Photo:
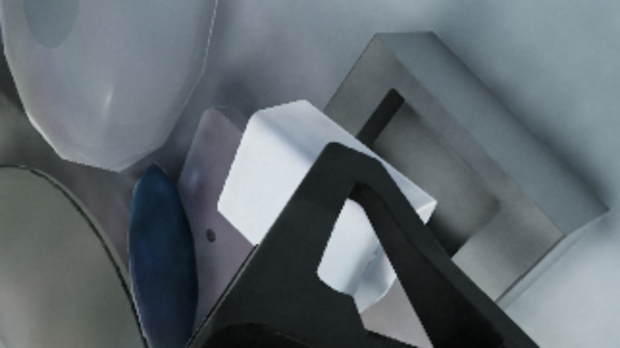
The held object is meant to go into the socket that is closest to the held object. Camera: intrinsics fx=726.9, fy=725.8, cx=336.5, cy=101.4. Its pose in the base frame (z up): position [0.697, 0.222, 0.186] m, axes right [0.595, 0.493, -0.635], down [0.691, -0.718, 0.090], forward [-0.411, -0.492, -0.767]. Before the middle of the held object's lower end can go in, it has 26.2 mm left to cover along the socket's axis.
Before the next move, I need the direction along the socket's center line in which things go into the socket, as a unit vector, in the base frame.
[0.00, 0.00, -1.00]
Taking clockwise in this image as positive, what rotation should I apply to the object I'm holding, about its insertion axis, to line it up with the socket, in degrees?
+10°
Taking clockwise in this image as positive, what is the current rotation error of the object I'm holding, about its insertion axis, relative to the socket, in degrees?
-10°
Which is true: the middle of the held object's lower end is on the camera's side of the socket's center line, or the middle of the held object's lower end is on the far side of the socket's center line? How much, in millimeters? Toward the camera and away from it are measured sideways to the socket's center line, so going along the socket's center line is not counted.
Far side, 2.7 mm
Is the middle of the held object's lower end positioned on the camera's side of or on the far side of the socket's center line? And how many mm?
Far side, 2.7 mm
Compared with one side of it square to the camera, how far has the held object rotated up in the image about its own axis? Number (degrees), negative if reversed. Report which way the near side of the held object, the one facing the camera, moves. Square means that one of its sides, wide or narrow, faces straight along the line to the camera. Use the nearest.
32
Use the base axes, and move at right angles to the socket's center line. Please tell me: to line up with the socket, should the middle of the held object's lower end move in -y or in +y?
+y
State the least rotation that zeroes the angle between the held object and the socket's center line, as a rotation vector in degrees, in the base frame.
[-2, -5, 0]
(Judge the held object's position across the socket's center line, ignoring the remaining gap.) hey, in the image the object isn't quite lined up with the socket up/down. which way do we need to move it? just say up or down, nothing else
down
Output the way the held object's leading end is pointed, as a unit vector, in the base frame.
[-0.08, 0.03, -1.00]
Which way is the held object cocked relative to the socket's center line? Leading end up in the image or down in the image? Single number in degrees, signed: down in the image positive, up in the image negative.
-5
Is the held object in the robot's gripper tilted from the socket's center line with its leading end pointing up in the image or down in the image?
Up
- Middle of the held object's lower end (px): (346, 194)
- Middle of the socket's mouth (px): (411, 182)
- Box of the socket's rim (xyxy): [335, 85, 502, 280]
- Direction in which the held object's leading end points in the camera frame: [0.60, -0.17, 0.78]
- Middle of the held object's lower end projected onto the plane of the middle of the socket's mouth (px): (402, 177)
